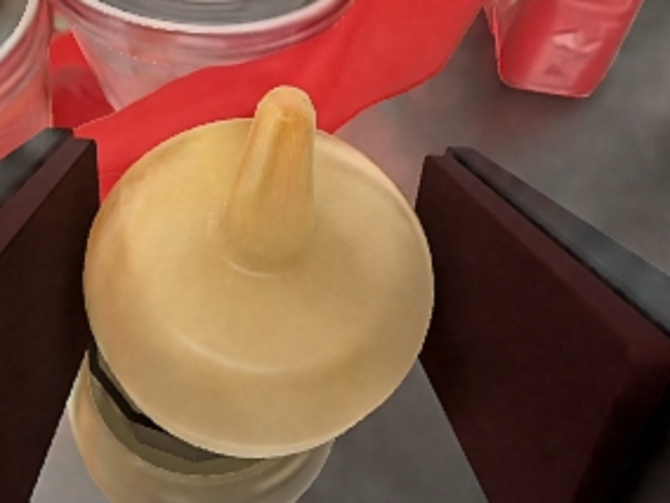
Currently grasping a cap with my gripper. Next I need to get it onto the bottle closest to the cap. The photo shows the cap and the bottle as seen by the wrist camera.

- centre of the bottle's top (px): (206, 318)
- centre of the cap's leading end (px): (254, 298)
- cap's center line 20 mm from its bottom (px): (265, 232)
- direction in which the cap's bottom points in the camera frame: [-0.05, 0.43, 0.90]
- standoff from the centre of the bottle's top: 7 mm
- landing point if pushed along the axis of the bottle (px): (251, 320)
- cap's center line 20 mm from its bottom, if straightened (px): (266, 217)

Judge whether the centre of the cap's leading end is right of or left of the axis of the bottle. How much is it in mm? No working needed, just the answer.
7 mm right

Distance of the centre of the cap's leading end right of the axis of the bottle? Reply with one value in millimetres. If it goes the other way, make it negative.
7

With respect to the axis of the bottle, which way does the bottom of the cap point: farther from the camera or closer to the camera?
farther

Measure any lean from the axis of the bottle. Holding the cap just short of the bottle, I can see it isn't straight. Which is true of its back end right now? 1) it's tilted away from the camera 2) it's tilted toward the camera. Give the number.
2
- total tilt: 6°
